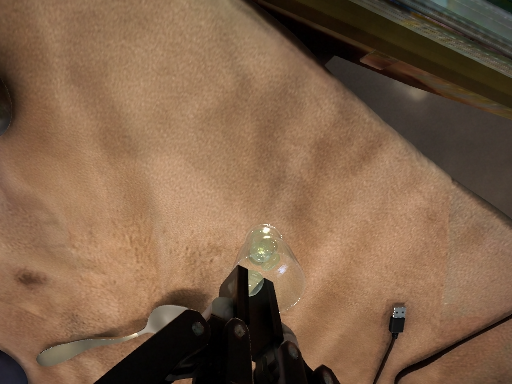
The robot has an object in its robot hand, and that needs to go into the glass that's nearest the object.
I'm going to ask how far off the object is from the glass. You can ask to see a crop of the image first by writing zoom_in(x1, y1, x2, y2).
zoom_in(180, 180, 350, 350)
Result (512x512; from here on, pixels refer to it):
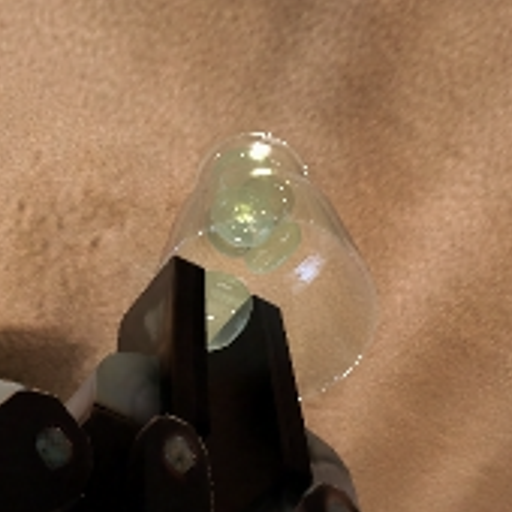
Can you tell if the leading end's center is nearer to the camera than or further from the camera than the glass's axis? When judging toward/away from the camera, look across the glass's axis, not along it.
nearer
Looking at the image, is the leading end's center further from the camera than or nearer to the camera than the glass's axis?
nearer
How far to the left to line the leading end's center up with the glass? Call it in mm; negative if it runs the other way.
-11.8
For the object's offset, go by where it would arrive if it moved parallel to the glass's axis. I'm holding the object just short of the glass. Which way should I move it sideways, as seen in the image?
Right.
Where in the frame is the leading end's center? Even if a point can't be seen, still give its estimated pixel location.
[207, 298]
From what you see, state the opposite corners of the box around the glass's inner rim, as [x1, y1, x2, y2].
[154, 221, 372, 402]
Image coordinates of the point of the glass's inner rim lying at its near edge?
[261, 220]
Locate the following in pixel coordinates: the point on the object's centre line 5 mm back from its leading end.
[207, 316]
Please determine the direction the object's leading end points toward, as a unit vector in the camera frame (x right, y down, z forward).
[-0.03, -0.33, 0.94]
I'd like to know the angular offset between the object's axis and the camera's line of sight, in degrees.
41 degrees
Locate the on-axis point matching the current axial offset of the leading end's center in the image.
[264, 329]
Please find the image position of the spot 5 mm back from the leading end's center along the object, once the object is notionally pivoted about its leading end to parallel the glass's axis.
[207, 315]
